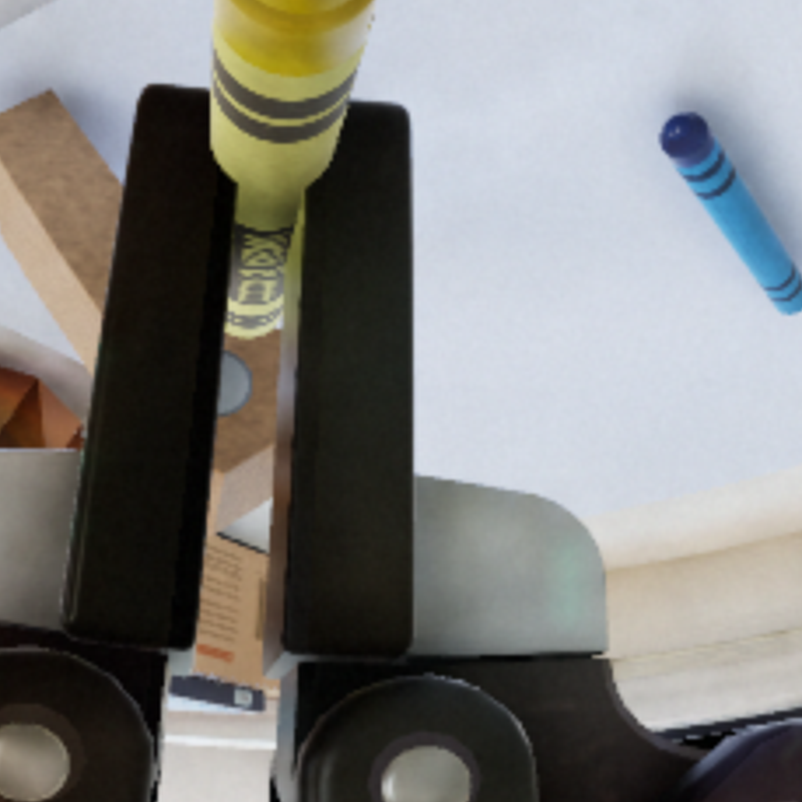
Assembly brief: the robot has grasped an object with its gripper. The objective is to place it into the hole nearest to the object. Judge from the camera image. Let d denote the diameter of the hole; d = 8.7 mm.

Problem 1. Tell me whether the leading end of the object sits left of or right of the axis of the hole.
right
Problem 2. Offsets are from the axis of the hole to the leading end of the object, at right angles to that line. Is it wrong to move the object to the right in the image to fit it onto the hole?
Yes
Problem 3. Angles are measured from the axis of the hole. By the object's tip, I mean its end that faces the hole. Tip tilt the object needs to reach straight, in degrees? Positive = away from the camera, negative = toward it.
-13°
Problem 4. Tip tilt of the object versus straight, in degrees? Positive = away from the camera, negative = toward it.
+13°
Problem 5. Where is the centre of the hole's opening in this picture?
(214, 382)
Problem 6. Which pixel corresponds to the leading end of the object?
(246, 303)
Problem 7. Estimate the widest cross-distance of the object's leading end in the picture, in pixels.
74 px
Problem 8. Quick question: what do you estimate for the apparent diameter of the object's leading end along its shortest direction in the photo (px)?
70 px
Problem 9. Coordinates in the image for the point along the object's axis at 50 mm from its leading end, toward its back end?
(268, 168)
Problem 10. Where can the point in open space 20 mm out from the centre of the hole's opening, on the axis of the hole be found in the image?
(221, 325)
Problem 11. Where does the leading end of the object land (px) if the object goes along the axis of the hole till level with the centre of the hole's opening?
(232, 386)
